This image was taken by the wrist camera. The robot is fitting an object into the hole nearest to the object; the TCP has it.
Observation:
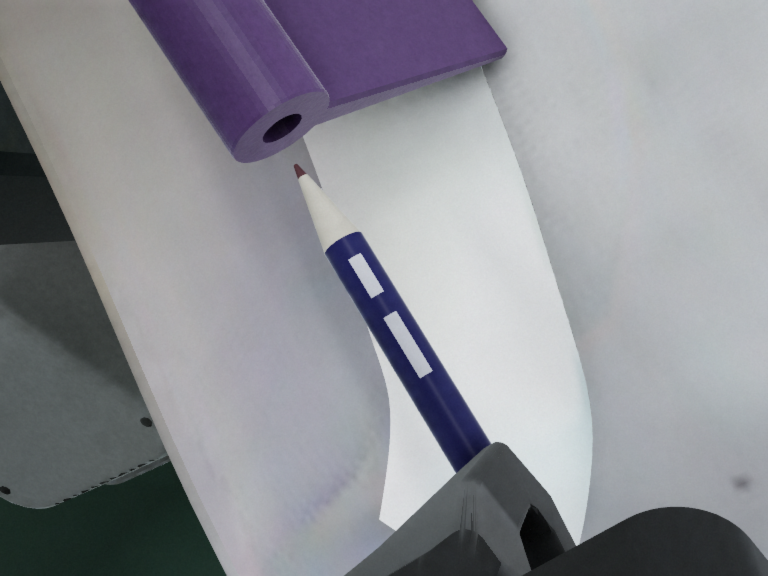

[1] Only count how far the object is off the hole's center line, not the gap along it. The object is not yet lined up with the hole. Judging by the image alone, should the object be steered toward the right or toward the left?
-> Toward the right

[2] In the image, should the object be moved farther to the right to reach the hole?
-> Yes

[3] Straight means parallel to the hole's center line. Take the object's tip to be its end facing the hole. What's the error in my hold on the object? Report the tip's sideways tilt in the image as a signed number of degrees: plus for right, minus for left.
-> 3°

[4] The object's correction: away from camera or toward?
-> Away from the camera.

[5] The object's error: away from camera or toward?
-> Toward the camera.

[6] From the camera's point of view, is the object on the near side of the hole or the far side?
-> The near side.

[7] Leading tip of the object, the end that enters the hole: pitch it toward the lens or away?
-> Toward the lens

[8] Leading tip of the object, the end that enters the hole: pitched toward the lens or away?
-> Away
